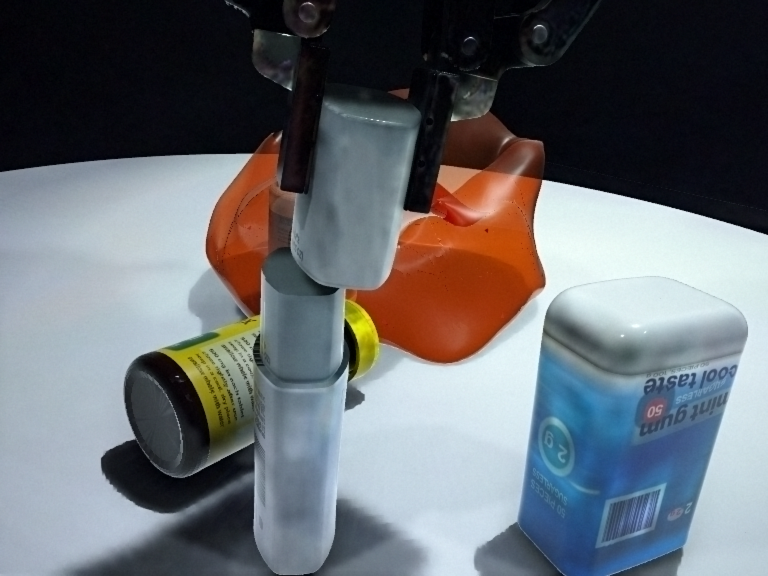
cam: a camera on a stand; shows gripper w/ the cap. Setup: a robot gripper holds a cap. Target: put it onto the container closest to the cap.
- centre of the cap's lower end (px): (341, 253)
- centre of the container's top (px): (304, 268)
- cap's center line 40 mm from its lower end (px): (363, 121)
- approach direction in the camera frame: [-0.09, 0.92, 0.39]
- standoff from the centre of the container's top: 5 mm
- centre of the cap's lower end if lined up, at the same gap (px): (305, 251)
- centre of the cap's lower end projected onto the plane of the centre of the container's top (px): (340, 269)
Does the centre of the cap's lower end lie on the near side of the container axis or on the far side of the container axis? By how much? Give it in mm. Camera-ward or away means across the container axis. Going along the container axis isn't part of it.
0 mm
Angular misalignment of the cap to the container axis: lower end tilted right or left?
left
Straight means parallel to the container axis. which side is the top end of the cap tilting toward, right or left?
right
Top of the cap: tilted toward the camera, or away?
Toward
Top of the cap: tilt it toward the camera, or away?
Away
